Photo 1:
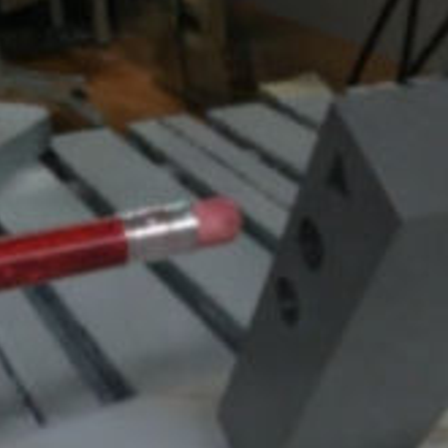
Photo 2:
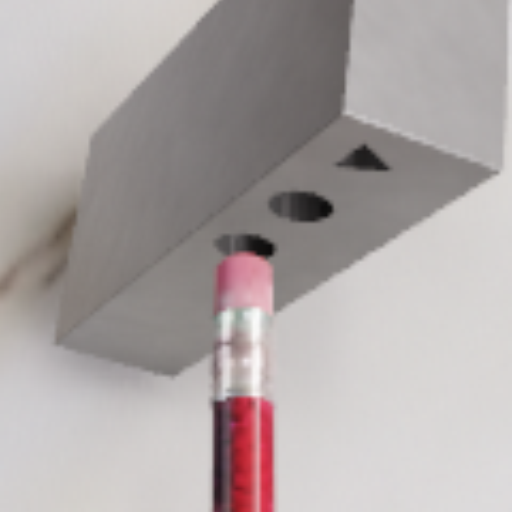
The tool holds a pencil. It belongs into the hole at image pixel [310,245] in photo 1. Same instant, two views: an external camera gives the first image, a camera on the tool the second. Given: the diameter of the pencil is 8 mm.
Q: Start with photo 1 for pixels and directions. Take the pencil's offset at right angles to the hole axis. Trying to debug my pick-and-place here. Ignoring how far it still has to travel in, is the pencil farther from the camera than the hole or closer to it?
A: Farther
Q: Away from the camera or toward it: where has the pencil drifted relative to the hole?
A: Away from it
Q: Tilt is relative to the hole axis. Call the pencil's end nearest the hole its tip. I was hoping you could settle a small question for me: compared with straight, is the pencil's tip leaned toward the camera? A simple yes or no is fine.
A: No
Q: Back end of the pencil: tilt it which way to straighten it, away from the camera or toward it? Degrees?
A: Away from the camera, 7°
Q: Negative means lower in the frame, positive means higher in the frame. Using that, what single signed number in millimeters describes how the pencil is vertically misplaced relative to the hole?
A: +6.5 mm
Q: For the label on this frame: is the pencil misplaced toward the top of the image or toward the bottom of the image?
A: Top
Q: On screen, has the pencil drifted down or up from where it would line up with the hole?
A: Up
